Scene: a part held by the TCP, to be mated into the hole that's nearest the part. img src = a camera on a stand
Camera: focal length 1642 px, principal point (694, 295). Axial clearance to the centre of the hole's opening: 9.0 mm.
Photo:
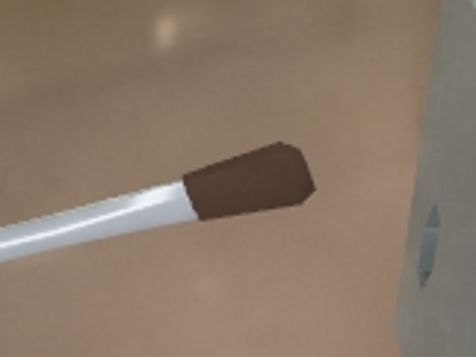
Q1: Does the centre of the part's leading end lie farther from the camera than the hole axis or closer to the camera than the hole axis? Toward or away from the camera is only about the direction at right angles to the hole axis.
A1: Farther

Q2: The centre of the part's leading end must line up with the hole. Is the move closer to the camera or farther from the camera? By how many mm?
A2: 6.6 mm closer

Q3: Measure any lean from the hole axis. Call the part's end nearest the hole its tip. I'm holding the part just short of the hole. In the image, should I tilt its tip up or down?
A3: Down

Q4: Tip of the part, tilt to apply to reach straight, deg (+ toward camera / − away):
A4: -14°

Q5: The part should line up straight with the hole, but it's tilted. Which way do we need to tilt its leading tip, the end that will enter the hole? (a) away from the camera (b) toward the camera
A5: a
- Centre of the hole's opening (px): (428, 247)
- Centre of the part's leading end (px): (308, 169)
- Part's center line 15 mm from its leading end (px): (132, 213)
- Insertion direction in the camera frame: [0.93, 0.01, 0.36]
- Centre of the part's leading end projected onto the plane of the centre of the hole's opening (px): (414, 173)
